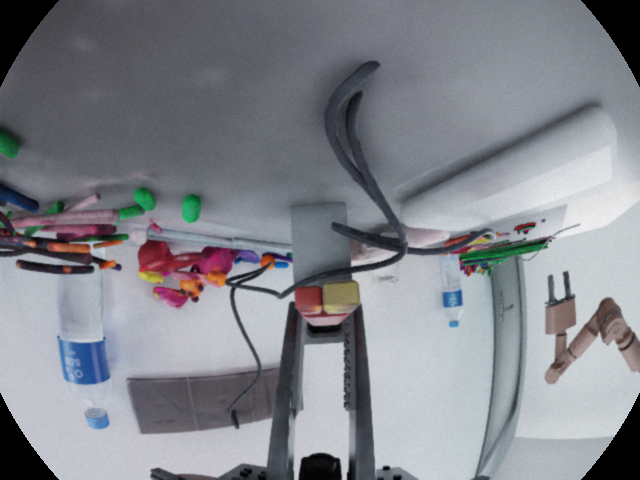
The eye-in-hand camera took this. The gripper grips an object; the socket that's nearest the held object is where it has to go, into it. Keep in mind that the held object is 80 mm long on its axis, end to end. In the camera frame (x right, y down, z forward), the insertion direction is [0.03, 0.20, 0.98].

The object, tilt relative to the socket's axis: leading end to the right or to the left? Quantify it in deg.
left, 1 degree
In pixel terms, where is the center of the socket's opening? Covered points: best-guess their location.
[324, 327]
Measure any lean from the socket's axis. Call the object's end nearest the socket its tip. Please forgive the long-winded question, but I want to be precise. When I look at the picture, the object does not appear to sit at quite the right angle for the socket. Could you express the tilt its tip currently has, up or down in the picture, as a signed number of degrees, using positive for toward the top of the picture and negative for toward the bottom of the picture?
-11°
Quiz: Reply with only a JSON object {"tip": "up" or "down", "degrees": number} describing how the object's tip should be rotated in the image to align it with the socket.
{"tip": "up", "degrees": 11}
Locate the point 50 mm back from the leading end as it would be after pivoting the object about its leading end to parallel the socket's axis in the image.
[324, 329]
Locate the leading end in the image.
[325, 317]
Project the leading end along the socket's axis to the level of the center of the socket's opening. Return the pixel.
[325, 316]
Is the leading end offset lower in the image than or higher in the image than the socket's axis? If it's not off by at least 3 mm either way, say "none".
higher
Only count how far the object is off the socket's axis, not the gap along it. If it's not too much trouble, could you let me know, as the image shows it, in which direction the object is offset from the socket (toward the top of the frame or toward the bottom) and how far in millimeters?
Toward the top of the frame, 7 mm
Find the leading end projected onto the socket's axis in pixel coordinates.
[324, 327]
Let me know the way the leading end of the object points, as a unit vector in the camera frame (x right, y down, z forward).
[0.02, 0.39, 0.92]
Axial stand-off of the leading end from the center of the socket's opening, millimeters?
Hard to tell when looking along the axis: roughly 0 to 7 mm. A side view would settle it.
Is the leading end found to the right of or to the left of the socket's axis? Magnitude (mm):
right, 1 mm
